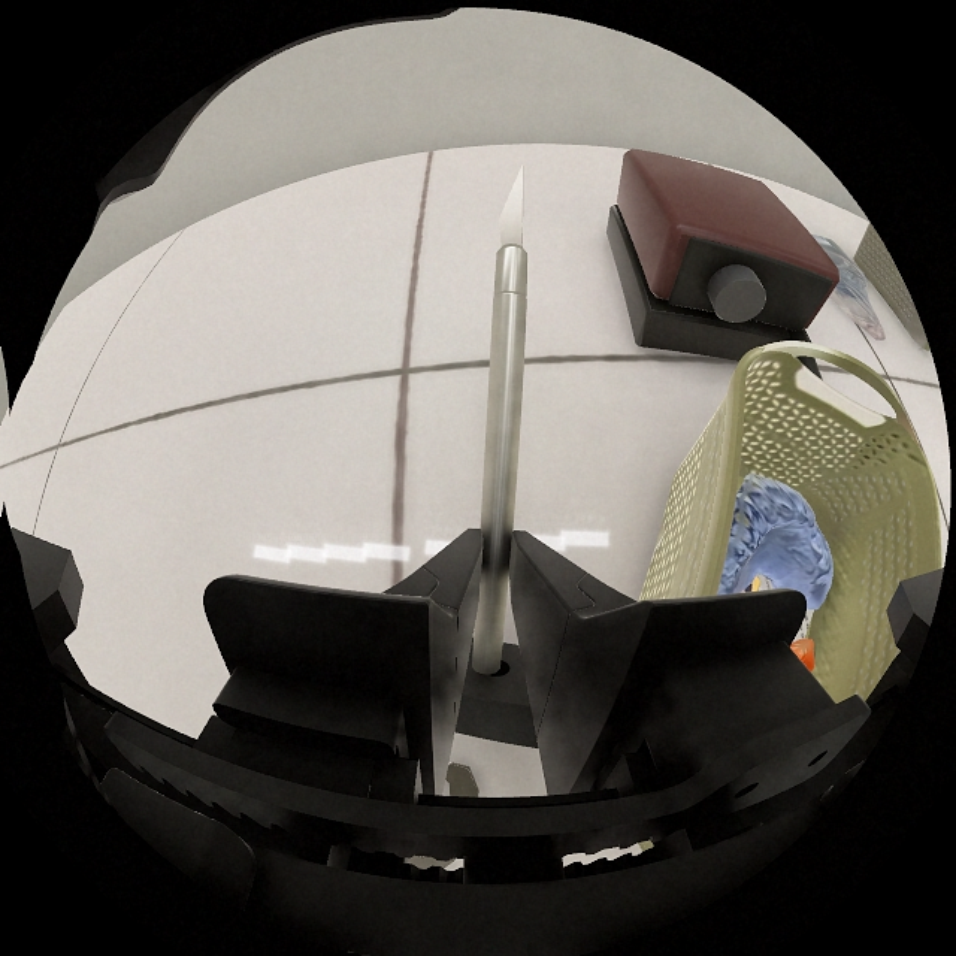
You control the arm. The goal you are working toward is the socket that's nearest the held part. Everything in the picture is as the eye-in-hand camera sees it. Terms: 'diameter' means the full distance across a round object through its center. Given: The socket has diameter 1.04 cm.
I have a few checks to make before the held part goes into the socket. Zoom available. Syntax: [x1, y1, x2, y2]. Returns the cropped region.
[410, 590, 560, 740]
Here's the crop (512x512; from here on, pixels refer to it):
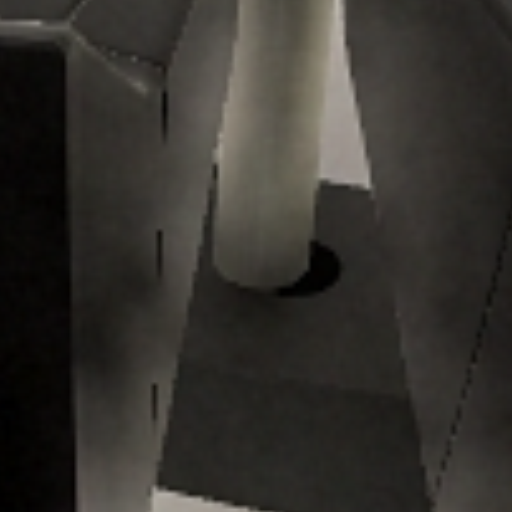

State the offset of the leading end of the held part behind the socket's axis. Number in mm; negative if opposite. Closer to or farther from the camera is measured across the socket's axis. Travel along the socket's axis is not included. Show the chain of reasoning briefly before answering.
Leading end at [260, 266], socket at [289, 265]
Gap along the axis ≈ 1.4 mm
Pushed straight in, it lands at [259, 278]
Its miss has a component of 15.6 px toward the viewer
Scale that way ≈ 5.83 px/mm
Offset = 15.6 / 5.83 = 2.7 mm
=> -2.7

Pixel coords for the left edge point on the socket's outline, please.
[237, 260]

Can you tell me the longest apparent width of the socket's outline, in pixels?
106

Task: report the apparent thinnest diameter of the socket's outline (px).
60

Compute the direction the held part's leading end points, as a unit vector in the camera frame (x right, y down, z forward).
[-0.05, 0.98, 0.16]

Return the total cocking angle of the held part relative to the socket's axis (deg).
1
